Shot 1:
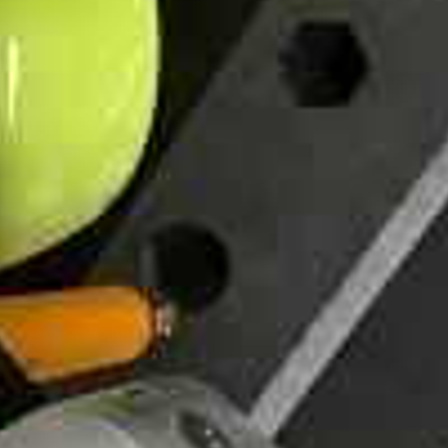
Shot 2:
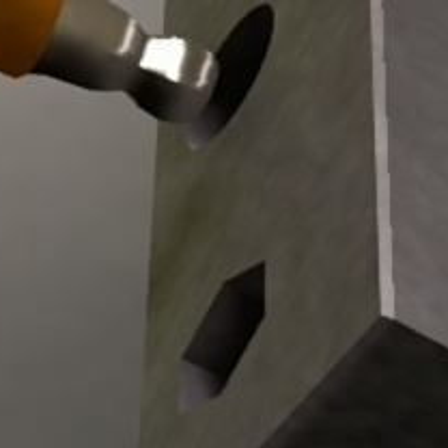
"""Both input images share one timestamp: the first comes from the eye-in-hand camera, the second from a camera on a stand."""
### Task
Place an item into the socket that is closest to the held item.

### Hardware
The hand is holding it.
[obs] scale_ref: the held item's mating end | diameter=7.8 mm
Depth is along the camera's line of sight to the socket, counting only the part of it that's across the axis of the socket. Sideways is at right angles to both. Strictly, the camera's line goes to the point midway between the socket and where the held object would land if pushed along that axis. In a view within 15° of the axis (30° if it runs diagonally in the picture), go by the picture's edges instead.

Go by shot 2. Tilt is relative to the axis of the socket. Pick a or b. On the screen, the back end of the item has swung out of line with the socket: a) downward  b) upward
a
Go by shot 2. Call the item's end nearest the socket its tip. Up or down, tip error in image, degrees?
Up 5°
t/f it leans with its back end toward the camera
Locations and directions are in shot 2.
false
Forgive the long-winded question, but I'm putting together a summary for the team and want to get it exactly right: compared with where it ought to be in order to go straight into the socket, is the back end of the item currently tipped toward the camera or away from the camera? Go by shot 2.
Away
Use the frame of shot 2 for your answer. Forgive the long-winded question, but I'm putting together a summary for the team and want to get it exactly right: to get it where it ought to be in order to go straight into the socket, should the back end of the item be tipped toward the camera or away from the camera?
Toward
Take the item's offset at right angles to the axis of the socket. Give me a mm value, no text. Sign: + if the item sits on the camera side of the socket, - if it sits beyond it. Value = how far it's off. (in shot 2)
5.0
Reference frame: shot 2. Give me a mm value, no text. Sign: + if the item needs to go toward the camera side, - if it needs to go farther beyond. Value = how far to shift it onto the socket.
-5.0
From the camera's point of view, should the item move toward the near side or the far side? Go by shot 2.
Toward the far side.
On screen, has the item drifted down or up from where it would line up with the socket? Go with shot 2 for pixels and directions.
Down
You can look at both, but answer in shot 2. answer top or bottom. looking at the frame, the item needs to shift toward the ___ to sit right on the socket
top
